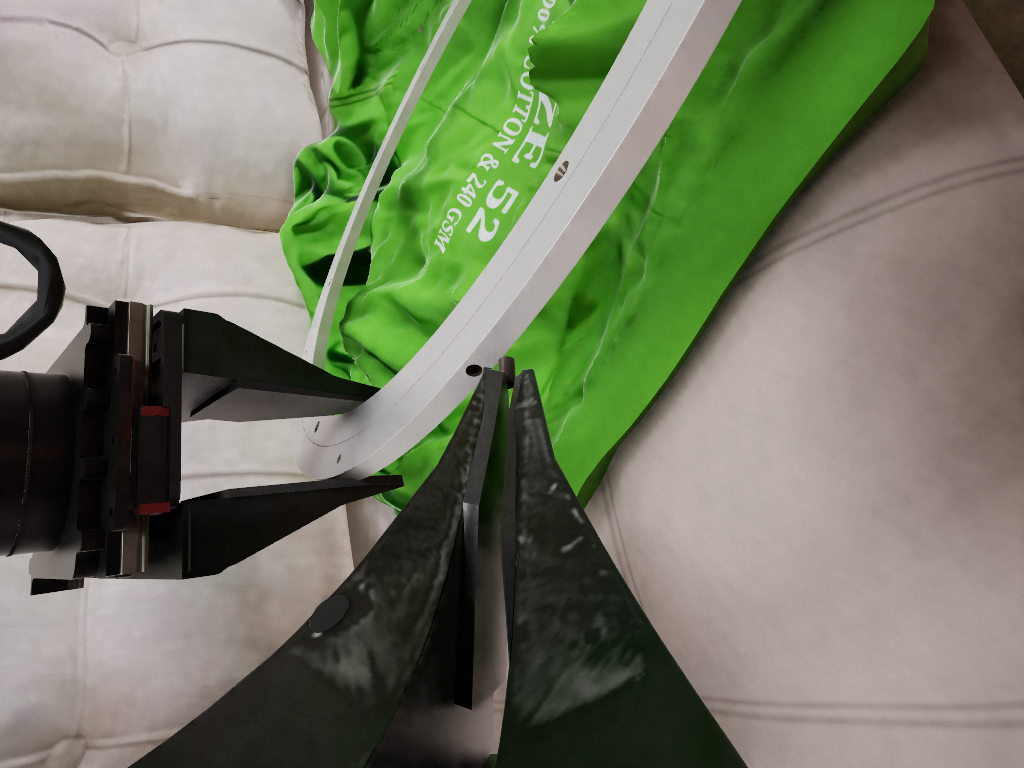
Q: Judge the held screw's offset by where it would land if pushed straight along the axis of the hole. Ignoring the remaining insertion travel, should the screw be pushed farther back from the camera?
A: Yes.
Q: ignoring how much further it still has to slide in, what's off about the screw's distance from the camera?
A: it's too close
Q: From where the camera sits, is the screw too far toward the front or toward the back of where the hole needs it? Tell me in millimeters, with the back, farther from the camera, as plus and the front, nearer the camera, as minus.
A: -6 mm
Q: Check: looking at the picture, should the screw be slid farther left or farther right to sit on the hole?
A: Farther left
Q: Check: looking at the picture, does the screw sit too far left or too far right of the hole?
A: Too far right
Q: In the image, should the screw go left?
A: Yes
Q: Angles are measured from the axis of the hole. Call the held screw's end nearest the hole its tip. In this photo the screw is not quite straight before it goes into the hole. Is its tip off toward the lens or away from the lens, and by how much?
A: Toward the lens, 13°
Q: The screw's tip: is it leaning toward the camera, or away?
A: toward
